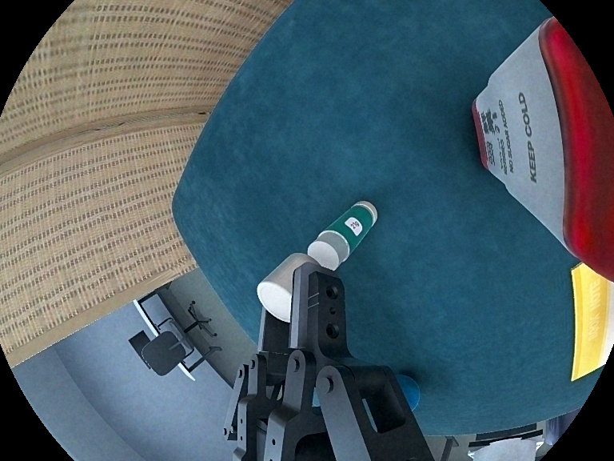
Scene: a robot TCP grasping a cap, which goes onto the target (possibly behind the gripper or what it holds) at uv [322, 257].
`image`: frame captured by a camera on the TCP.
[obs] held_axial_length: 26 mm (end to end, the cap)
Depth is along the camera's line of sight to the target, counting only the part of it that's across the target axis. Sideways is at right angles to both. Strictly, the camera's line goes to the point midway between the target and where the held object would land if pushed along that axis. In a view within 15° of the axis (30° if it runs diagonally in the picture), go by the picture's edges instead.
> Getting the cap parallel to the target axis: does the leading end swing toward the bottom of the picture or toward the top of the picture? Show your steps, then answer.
Leading end at (305, 272)
20 mm back along its center line: (284, 296)
If it were straight, that would be at (283, 294)
The difference has a component of 2.3 px toward the bottom of the picture
At about 2.09 px/mm, that's 2.3 / 2.09 = 1.1 mm
Its back end leans asin(1.1 / 20) = 3° that way, so its leading end points toward the top of the picture
Answer: Down
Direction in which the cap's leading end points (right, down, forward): [0.50, -0.44, 0.75]
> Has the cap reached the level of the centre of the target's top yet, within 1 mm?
No
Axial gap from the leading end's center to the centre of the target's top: 21.4 mm
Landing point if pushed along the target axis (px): (324, 254)
